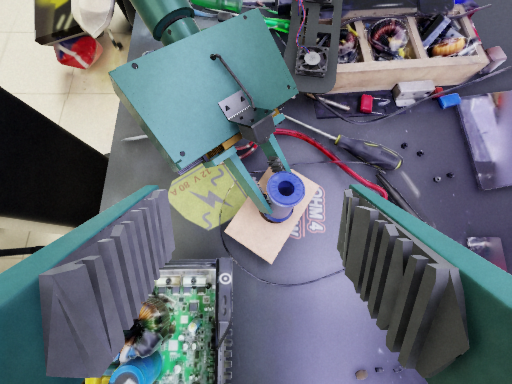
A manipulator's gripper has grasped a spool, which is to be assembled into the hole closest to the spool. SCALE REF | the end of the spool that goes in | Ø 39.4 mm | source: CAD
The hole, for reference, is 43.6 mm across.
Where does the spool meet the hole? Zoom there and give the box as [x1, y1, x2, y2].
[230, 160, 330, 260]
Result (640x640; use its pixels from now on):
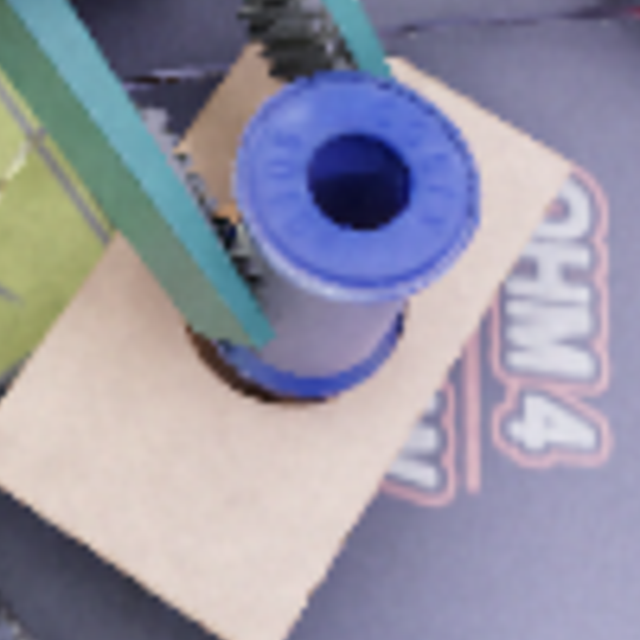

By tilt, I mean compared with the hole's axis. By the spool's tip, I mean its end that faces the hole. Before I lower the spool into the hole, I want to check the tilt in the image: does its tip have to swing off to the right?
Yes

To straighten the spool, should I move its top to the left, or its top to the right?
Top to the left

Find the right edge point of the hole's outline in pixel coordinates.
(402, 294)

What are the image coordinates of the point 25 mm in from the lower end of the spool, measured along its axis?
(328, 249)

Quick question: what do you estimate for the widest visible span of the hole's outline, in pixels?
224

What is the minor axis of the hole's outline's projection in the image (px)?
217

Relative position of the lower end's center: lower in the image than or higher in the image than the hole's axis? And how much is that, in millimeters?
2 mm lower

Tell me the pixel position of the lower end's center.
(302, 299)

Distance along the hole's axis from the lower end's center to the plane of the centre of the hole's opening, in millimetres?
Hard to tell when looking along the axis: roughly 0 to 23 mm. A look from the side would settle it.

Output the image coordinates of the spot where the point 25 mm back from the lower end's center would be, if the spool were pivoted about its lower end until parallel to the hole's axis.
(316, 269)

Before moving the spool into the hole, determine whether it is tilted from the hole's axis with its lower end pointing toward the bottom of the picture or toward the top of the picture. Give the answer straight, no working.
Down

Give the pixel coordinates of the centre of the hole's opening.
(290, 294)

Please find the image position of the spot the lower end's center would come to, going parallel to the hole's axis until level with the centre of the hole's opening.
(300, 303)

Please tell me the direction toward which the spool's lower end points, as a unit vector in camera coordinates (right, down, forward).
[-0.09, 0.41, 0.91]

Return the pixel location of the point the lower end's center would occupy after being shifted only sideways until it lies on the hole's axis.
(292, 290)
